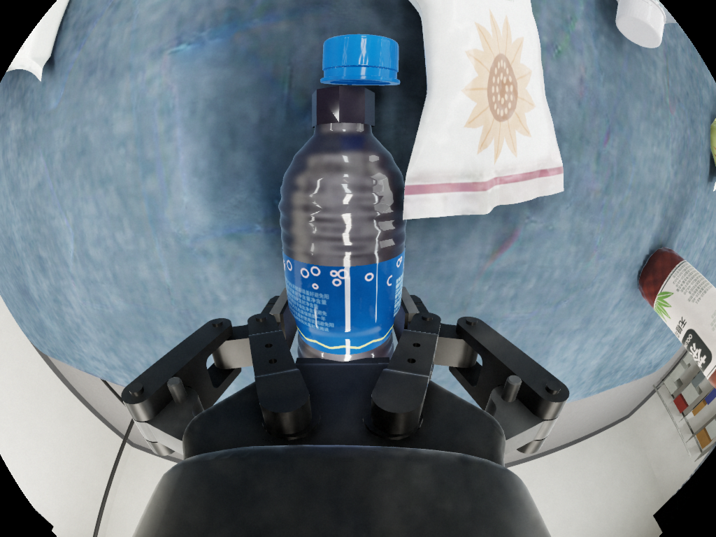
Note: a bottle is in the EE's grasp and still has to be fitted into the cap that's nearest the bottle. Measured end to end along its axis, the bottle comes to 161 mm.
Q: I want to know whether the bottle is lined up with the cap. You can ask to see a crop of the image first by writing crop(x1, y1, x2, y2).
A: crop(220, 40, 490, 310)
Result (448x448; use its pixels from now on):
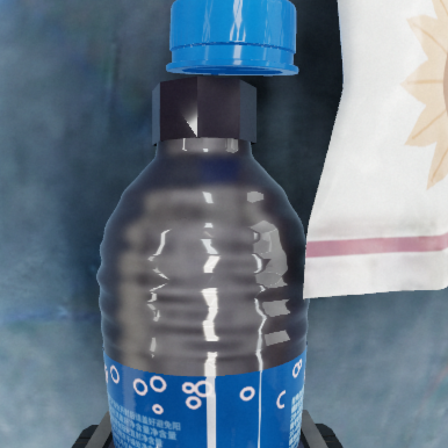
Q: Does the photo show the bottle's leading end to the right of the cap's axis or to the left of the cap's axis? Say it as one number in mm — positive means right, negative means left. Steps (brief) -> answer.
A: Leading end at [203, 88], cap at [232, 70]
Gap along the axis ≈ 4.7 mm
Pushed straight in, it lands at [204, 70]
Its miss has a component of 28.3 px left
Scale that way ≈ 4.03 px/mm
Offset = 28.3 / 4.03 = 7.0 mm
Answer: -7.0
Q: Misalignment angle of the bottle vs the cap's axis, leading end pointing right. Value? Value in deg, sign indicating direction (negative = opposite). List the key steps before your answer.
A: Leading end at [203, 88]
50 mm back along its center line: [204, 277]
If it were straight, that would be at [203, 268]
The difference has a component of 1.7 px right
At about 3.67 px/mm, that's 1.7 / 3.67 = 0.5 mm
Its rear end leans asin(0.5 / 50) = 1° that way, so its leading end points left
Answer: -1
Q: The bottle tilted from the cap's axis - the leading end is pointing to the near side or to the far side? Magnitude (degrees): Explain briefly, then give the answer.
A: Leading end at [203, 88]
50 mm back along its center line: [204, 277]
If it were straight, that would be at [203, 268]
The difference has a component of 11.8 px to the near side
At about 1.27 px/mm, that's 11.8 / 1.27 = 9.3 mm
Its rear end leans asin(9.3 / 50) = 11° that way, so its leading end points to the far side
Answer: far side, 11 deg
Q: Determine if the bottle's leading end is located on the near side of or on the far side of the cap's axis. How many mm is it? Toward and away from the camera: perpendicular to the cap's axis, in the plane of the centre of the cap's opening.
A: Can't tell exactly from this view: somewhere between 5.0 mm to the near side and 10.0 mm to the far side. A closer look or another angle would help.
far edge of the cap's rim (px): [230, 74]
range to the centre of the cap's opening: 12.3 cm
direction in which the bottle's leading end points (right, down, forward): [0.00, -0.92, -0.39]
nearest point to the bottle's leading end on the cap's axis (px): [231, 88]
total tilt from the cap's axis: 11 deg
